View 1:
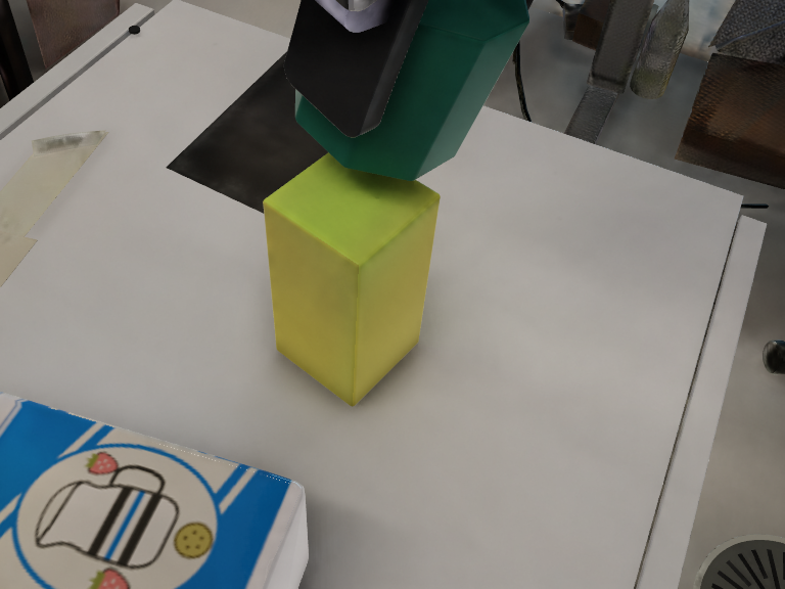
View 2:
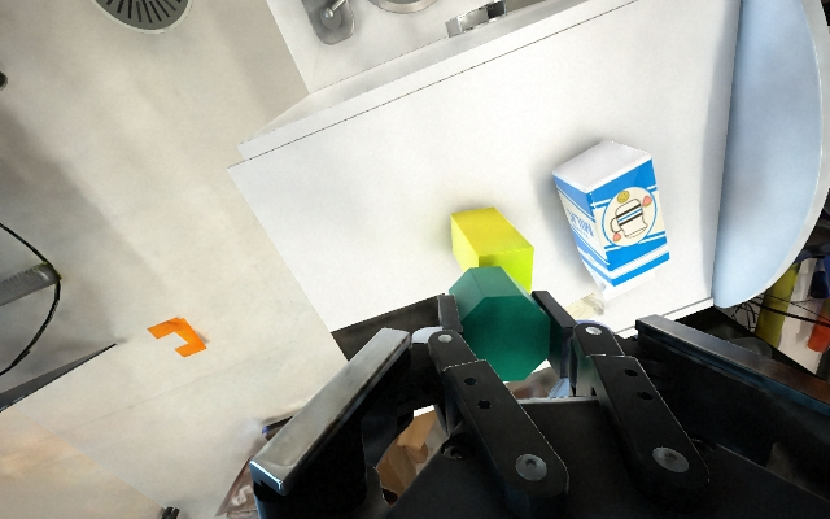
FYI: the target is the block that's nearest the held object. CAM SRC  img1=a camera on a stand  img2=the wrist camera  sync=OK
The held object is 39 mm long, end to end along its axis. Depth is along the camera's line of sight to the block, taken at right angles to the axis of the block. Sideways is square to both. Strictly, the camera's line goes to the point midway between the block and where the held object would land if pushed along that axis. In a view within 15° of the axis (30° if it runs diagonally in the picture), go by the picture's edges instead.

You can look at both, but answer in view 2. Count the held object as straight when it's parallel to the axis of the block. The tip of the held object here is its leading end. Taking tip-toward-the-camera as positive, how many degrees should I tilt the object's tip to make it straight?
15 degrees
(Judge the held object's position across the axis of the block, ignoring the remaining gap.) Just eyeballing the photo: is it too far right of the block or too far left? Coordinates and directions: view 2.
It's too far left.
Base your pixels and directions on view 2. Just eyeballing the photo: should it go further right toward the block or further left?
It should go further right.
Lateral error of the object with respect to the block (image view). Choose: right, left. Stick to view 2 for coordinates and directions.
Left
